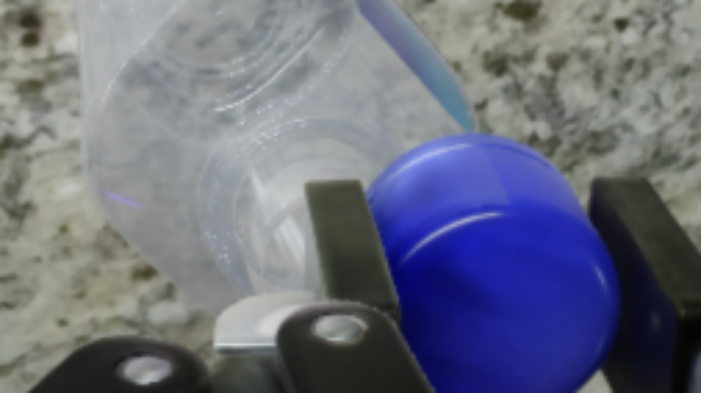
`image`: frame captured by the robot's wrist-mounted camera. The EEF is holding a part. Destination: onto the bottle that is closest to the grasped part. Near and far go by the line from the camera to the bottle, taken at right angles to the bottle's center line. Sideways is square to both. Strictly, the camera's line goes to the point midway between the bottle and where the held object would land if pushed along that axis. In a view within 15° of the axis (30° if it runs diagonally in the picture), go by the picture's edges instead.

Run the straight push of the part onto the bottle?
Not yet. Tilt the part's tail end 6 degrees right, pivoting on its leading end. Shift the part 16.4 mm left and 0.9 mm away from the camera. Then slide it straight on.
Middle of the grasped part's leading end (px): (464, 242)
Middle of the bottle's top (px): (338, 266)
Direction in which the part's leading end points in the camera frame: [-0.04, -0.39, 0.92]
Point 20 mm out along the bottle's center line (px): (367, 328)
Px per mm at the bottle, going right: 7.0
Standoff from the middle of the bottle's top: 14.5 mm
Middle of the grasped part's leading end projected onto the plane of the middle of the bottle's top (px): (436, 203)
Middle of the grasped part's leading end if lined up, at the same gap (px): (359, 309)
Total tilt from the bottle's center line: 6 degrees
